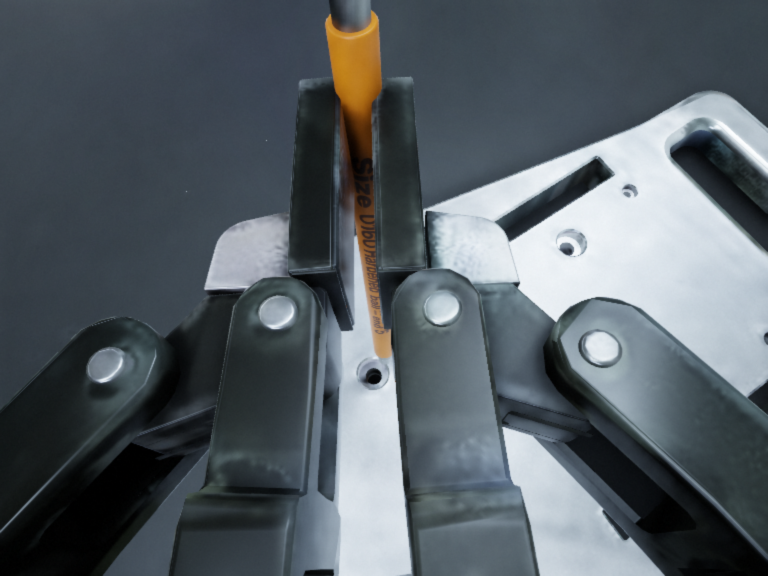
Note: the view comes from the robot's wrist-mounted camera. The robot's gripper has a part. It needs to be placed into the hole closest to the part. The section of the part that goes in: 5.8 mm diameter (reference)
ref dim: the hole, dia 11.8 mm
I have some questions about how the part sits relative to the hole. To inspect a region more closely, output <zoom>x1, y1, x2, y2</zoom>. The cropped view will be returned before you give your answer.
<zoom>330, 310, 430, 410</zoom>
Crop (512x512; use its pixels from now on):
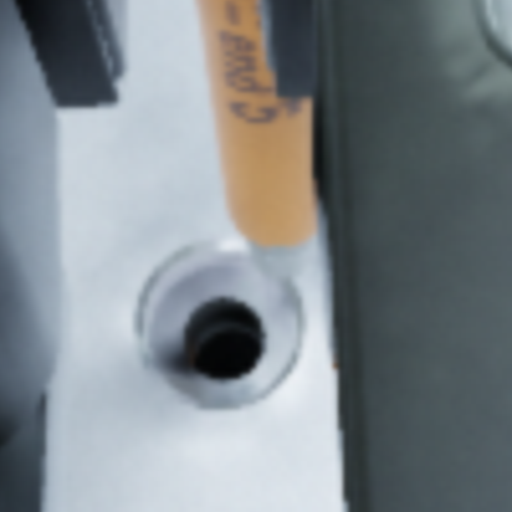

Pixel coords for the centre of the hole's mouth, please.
(219, 323)

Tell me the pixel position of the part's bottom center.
(284, 253)

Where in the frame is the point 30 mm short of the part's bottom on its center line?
(267, 94)

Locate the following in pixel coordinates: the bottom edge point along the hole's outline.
(219, 403)

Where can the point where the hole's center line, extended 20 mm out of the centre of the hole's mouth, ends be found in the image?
(205, 270)

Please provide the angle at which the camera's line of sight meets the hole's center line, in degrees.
11°

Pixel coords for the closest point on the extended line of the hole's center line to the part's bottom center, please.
(217, 316)

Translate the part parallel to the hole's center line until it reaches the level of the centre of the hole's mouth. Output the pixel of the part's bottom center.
(285, 261)

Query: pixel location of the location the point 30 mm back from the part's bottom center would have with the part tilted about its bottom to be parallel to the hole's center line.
(272, 155)

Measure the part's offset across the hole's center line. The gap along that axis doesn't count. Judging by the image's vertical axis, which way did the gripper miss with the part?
Up

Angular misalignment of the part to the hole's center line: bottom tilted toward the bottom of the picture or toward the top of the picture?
down

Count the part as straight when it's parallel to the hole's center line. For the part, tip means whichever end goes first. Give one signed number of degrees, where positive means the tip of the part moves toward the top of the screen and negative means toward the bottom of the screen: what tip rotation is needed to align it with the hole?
8

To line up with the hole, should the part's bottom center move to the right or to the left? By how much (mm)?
left, 5.0 mm

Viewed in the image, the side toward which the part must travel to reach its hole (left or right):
Left
